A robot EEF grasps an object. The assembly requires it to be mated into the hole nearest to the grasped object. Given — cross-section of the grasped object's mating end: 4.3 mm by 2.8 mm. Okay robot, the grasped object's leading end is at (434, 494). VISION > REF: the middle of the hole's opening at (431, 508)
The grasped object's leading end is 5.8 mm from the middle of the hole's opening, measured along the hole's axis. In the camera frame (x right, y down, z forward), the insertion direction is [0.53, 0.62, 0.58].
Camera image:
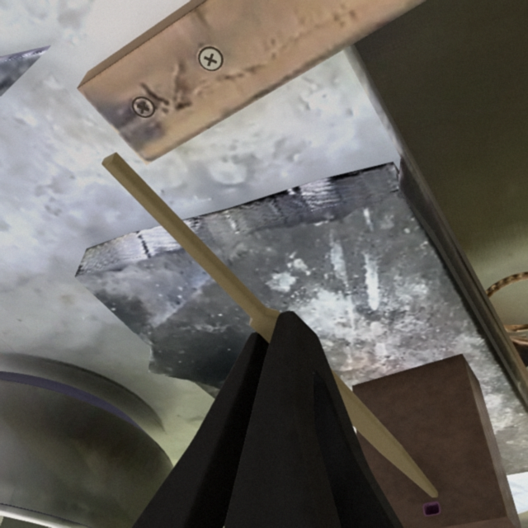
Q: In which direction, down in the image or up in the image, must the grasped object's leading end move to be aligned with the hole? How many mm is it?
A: down, 2.5 mm

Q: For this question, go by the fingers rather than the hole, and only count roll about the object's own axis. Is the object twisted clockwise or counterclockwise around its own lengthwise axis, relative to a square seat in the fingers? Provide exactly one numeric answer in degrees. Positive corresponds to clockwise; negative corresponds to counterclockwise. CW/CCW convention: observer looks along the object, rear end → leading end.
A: 5

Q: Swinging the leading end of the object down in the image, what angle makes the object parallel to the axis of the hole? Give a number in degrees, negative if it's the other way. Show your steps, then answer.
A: Leading end at (434, 494)
50 mm back along its center line: (381, 438)
If it were straight, that would be at (380, 435)
The difference has a component of 3.2 px down in the image
At about 2.98 px/mm, that's 3.2 / 2.98 = 1.1 mm
Its rear end leans asin(1.1 / 50) = 1° that way, so its leading end points up in the image
Answer: 1

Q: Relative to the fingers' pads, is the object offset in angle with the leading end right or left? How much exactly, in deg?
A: 0°

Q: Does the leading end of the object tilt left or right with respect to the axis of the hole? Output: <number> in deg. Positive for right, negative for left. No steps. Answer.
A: 0

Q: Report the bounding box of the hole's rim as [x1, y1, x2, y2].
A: [423, 502, 439, 515]

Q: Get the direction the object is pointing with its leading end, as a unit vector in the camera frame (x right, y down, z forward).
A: [0.53, 0.60, 0.60]

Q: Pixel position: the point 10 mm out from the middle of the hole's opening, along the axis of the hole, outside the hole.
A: (422, 499)

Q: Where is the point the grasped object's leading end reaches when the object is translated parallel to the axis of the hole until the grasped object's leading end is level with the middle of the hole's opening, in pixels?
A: (440, 499)
